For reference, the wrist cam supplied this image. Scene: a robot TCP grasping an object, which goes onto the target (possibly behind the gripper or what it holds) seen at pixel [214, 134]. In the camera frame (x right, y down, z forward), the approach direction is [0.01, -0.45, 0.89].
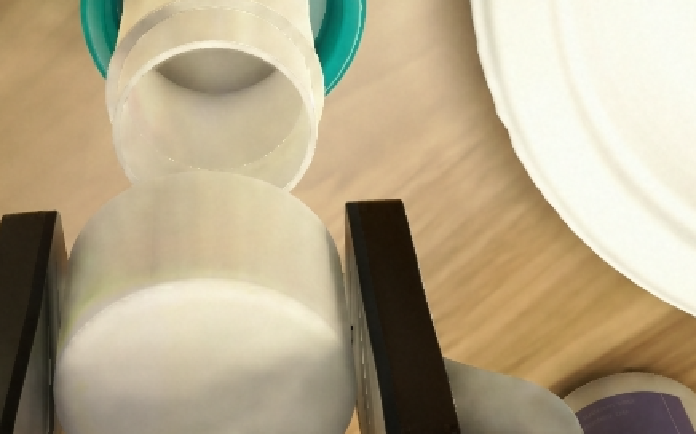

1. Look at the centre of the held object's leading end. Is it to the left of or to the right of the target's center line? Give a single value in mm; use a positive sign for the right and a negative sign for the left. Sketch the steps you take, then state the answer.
Leading end at (204, 282), target at (214, 134)
Gap along the axis ≈ 35.7 mm
Pushed straight on, it lands at (210, 134)
Its miss has a component of 3.4 px to the left
Scale that way ≈ 6.97 px/mm
Offset = 3.4 / 6.97 = 0.5 mm
So: -0.5
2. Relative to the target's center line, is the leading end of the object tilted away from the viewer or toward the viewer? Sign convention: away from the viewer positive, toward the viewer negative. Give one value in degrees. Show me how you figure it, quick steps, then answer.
If it were straight, the object would be seen about 36° from end-on
It's seen about 40° from end-on
Its rear end leans 40 - 36 = 4° away from the viewer, so its leading end points toward the viewer
So: -4
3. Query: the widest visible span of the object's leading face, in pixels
275 px
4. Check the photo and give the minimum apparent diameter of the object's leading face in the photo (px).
214 px
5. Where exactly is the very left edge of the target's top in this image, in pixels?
(109, 130)
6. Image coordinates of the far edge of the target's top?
(210, 222)
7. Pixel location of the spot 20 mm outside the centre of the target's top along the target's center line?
(211, 210)
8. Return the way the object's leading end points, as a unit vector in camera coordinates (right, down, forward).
[-0.01, -0.51, 0.86]
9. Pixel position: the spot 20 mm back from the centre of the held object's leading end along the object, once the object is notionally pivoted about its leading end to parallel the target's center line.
(200, 396)
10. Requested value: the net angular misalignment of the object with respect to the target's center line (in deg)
4°
